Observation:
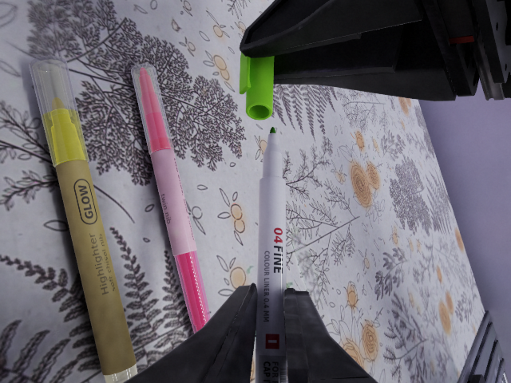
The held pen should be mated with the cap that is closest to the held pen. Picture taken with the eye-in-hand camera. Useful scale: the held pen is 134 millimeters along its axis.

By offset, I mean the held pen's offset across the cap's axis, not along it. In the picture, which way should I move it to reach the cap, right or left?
left
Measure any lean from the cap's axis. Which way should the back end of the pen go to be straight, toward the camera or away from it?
Toward the camera, by 7°.
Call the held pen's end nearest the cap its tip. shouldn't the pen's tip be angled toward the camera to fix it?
no
